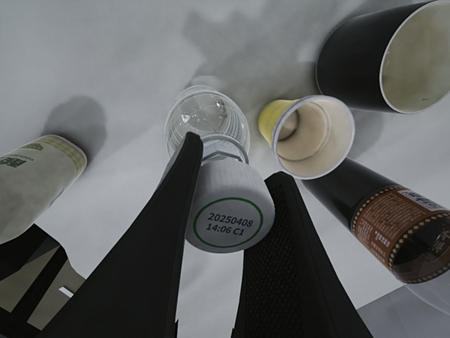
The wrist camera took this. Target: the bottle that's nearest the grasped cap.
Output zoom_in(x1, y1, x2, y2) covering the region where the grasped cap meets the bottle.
zoom_in(150, 110, 300, 260)
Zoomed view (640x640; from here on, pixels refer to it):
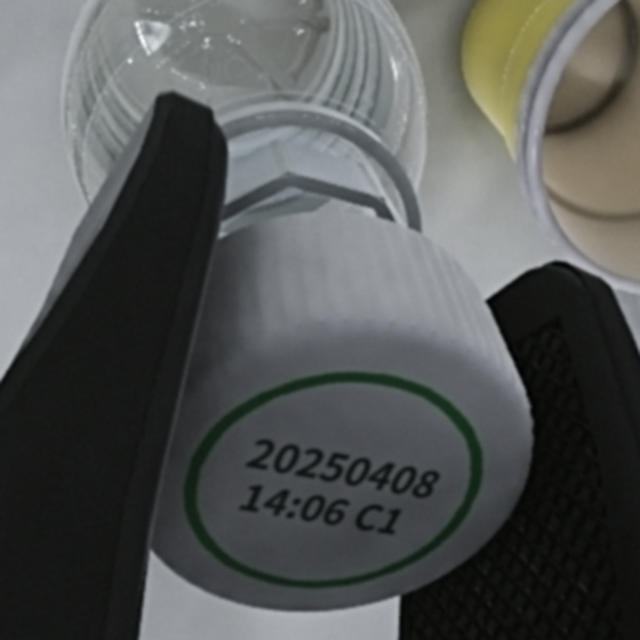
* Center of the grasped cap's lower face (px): [313, 365]
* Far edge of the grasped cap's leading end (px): [351, 486]
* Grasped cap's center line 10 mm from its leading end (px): [328, 448]
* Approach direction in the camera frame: [-0.15, -0.39, 0.91]
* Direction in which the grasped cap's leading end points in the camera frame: [-0.12, -0.54, 0.84]
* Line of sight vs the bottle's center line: 27°
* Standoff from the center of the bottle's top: 13 mm
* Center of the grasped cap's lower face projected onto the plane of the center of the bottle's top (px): [293, 297]
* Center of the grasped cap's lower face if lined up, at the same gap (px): [320, 365]
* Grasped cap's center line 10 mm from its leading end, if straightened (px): [332, 431]

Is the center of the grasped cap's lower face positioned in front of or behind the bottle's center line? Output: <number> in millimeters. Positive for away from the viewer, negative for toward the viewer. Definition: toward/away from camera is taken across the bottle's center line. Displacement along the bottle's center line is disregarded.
0

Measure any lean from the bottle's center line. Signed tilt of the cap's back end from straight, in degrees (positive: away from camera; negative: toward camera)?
+8°

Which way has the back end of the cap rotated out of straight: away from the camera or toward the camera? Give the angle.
Away from the camera, 8°

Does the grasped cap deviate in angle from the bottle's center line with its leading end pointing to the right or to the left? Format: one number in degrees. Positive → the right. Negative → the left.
4
